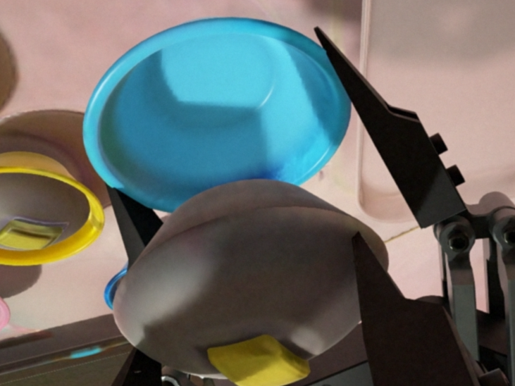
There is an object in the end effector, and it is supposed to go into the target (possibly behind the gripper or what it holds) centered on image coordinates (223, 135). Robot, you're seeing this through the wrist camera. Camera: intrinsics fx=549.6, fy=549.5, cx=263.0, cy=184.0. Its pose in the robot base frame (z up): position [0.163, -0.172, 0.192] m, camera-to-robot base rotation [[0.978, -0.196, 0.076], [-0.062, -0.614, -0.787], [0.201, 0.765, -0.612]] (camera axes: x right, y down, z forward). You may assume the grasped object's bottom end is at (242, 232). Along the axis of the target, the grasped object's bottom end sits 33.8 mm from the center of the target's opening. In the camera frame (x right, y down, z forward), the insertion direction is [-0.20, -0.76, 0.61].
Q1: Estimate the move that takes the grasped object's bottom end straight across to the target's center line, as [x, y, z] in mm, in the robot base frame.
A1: [0.6, 0.0, 0.0]

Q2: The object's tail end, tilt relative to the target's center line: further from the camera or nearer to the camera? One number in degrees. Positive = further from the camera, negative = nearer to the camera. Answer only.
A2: -2

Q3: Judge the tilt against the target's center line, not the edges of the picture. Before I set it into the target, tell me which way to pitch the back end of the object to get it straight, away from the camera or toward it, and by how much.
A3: Away from the camera by 2°

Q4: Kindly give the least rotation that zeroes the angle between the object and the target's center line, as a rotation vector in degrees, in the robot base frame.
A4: [2, 0, 0]

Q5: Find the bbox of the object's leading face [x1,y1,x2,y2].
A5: [156, 174, 323, 278]

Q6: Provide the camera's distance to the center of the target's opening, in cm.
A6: 15.9 cm

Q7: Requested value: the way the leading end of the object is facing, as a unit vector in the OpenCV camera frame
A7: [-0.20, -0.74, 0.64]

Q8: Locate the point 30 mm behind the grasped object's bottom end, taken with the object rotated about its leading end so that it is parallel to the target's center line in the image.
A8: (267, 345)

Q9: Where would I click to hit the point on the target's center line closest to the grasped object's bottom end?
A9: (244, 231)

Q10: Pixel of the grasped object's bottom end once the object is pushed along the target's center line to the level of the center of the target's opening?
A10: (221, 136)

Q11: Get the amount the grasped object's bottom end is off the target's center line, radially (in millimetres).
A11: 0.6 mm
